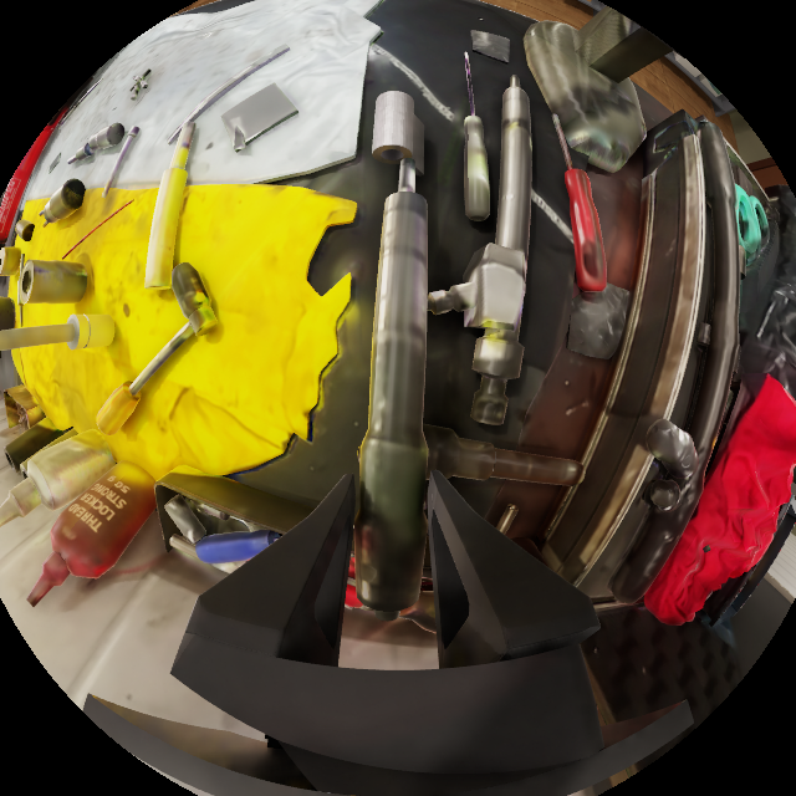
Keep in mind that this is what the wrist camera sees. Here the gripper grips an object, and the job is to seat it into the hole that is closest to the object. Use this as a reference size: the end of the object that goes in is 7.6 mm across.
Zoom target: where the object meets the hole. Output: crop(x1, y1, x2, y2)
crop(350, 100, 480, 230)
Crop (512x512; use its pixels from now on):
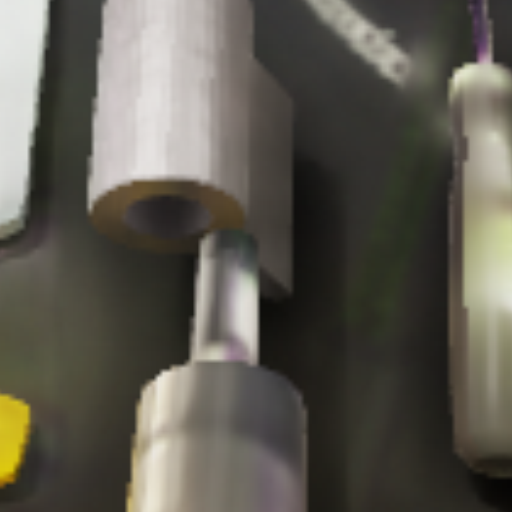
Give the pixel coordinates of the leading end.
(229, 244)
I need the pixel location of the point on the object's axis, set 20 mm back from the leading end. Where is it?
(224, 355)
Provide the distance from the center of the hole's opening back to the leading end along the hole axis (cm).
0.16
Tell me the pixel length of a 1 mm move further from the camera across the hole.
3.9
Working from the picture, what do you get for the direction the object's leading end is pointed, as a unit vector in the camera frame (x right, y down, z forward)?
[0.04, -1.00, 0.02]
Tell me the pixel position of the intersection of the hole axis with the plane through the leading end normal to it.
(166, 226)
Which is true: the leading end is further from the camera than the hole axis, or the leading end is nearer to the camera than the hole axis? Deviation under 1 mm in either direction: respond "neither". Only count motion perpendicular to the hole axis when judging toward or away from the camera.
Further
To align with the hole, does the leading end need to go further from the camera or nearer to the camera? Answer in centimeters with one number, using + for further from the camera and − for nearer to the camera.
-0.40
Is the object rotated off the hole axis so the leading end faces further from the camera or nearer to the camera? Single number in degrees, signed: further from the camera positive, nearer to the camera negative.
15
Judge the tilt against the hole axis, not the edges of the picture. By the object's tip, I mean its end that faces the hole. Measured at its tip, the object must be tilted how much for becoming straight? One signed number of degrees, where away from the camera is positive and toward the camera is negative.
-15°
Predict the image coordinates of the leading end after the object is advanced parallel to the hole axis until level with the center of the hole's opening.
(230, 234)
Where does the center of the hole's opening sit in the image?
(167, 217)
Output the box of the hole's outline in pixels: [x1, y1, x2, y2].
[123, 195, 210, 237]
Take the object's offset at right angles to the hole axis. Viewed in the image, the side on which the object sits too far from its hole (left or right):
Right
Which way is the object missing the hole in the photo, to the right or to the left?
It's missing it to the right.
